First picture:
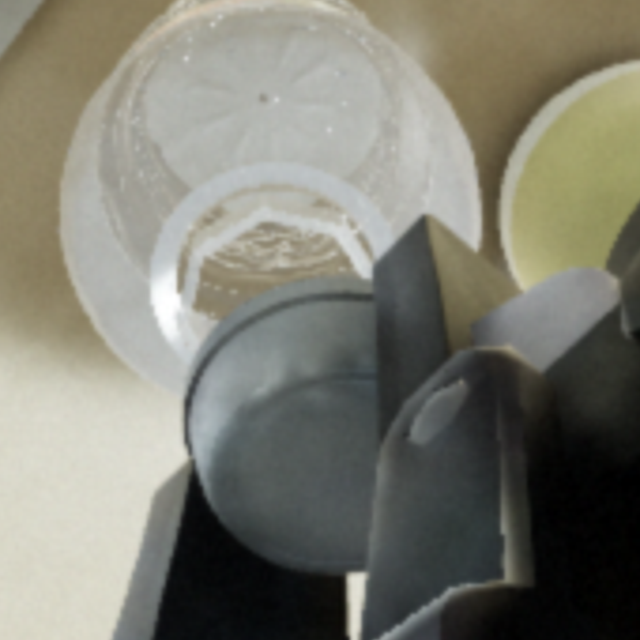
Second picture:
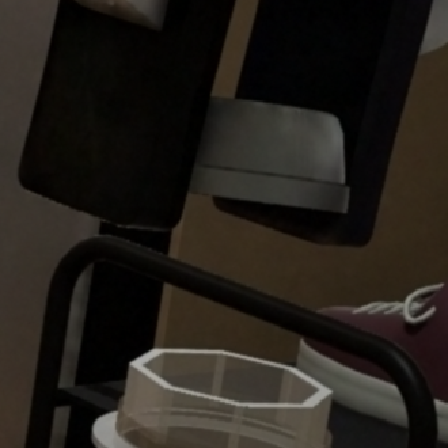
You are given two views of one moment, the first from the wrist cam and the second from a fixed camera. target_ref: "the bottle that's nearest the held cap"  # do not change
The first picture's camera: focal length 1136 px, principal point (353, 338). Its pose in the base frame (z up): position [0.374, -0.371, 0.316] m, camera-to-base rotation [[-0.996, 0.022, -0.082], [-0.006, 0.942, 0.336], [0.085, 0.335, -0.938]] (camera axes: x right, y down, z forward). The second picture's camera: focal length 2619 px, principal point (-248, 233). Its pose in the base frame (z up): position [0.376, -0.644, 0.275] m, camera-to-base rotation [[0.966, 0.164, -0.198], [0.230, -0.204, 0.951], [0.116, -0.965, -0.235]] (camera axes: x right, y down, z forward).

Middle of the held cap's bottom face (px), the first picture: (332, 405)
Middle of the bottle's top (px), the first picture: (280, 310)
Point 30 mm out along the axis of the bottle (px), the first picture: (289, 412)
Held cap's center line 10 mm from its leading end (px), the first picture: (343, 465)
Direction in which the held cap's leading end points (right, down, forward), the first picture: [-0.11, -0.51, 0.85]
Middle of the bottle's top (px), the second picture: (230, 376)
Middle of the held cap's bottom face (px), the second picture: (221, 198)
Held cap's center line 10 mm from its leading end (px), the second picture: (232, 116)
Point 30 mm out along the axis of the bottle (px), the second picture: (270, 137)
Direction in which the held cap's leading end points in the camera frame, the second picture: [-0.13, 0.99, 0.04]
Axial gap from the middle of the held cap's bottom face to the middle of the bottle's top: 21.1 mm
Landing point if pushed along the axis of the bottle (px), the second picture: (194, 363)
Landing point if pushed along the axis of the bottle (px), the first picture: (320, 335)
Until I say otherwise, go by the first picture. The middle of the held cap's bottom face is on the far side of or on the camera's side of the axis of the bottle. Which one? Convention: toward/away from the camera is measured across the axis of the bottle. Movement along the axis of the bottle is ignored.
Far side
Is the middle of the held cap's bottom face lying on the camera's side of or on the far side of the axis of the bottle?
Far side
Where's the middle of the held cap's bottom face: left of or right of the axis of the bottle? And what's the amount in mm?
4.3 mm right
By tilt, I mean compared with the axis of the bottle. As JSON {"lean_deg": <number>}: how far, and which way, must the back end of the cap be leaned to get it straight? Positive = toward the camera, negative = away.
{"lean_deg": 11}
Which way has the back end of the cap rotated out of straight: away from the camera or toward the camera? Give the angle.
Away from the camera, 11°
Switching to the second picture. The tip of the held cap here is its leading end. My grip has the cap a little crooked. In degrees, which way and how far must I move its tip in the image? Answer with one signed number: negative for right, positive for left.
2°
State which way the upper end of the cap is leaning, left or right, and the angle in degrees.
Left, 2 degrees
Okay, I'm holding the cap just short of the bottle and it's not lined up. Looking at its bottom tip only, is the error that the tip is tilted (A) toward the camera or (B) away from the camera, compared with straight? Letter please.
A
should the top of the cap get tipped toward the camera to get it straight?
yes
